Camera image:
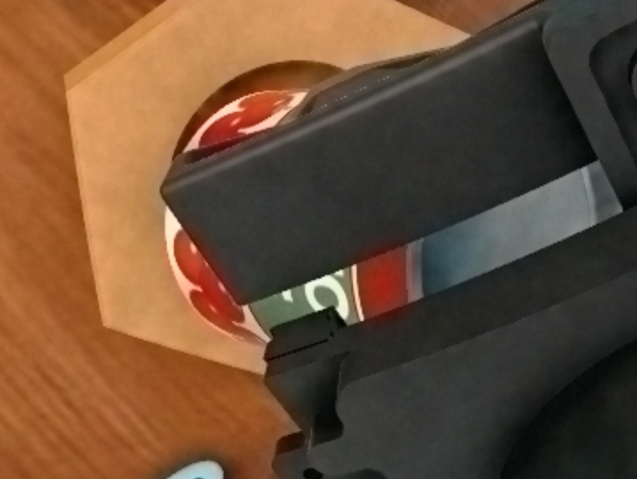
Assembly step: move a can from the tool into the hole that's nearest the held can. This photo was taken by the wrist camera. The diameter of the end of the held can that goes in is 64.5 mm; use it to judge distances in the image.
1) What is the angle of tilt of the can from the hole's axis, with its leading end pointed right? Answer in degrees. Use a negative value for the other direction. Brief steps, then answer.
Leading end at [279, 218]
50 mm back along its center line: [420, 235]
If it were straight, that would be at [345, 296]
The difference has a component of 82.9 px right
At about 4.69 px/mm, that's 82.9 / 4.69 = 17.7 mm
Its tail end leans asin(17.7 / 50) = 21° that way, so its leading end points left
Answer: -21
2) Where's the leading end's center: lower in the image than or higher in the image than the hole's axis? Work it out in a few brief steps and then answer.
Leading end at [279, 218], hole at [294, 184]
Gap along the axis ≈ 15.4 mm
Pushed straight in, it lands at [263, 200]
Its miss has a component of 13.6 px down in the image
Scale that way ≈ 3.55 px/mm
Offset = 13.6 / 3.55 = 3.8 mm
Answer: lower
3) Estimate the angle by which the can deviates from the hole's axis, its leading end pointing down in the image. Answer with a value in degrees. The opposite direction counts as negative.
11
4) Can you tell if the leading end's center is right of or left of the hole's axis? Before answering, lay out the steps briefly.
Leading end at [279, 218], hole at [294, 184]
Gap along the axis ≈ 15.4 mm
Pushed straight in, it lands at [263, 200]
Its miss has a component of 31.2 px left
Scale that way ≈ 3.68 px/mm
Offset = 31.2 / 3.68 = 8.5 mm
Answer: left
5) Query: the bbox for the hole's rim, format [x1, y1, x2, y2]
[168, 60, 412, 299]
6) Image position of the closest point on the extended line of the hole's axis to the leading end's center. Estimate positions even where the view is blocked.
[311, 201]
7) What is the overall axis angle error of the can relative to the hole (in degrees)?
24°
